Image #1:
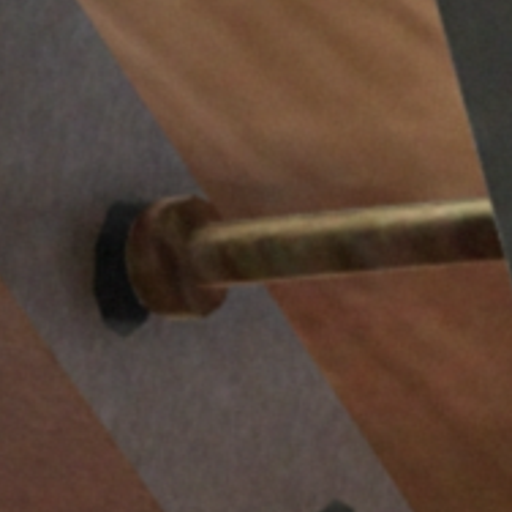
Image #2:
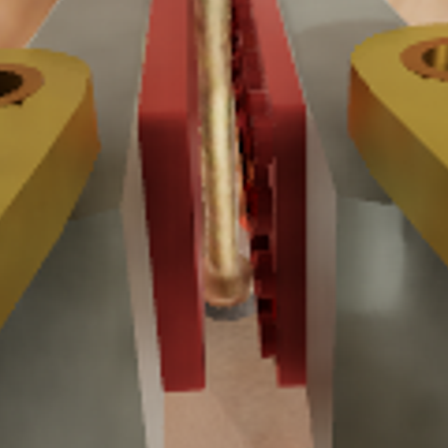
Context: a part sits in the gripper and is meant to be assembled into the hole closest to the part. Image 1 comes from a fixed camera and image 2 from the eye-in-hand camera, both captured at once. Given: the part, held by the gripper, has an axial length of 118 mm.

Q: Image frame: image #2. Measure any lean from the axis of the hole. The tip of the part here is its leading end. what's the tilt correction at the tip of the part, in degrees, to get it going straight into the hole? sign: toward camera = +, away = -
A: +10.2°
